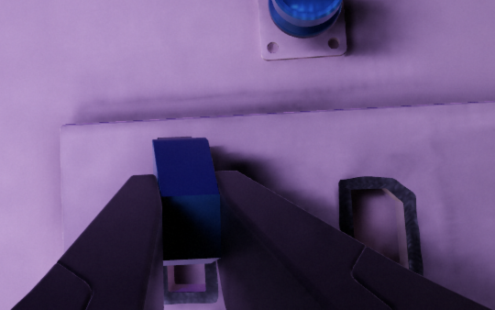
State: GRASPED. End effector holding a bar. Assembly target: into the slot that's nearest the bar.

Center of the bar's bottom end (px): (175, 185)
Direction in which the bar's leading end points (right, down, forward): [-0.05, -0.10, 0.99]
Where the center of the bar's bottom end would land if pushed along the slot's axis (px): (181, 184)
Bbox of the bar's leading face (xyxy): [157, 136, 194, 234]

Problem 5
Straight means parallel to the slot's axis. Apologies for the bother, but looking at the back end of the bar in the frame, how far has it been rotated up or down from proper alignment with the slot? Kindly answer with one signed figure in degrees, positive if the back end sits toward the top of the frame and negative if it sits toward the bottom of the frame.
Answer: -12°

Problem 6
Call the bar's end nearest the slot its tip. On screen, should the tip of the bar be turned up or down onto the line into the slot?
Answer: down
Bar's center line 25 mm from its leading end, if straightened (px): (152, 191)
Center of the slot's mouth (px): (184, 241)
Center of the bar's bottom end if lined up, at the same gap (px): (179, 246)

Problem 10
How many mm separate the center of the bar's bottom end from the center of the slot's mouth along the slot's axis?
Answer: Unclear when looking along the axis: probably 4 to 18 mm. A side view would settle it.

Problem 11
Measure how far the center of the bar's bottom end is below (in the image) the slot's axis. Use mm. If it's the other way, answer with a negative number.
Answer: -11.1

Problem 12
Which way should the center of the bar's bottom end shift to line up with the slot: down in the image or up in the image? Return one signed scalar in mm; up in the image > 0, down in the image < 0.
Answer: -11.1
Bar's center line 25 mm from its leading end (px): (190, 226)

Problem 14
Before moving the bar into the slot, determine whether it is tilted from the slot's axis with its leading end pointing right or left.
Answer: Left

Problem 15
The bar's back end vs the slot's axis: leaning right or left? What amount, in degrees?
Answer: Right, 13°

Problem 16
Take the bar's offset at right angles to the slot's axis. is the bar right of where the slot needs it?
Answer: no

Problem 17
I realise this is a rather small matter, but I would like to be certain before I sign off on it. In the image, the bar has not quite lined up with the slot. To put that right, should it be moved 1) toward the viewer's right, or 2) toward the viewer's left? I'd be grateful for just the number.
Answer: 1
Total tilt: 18°
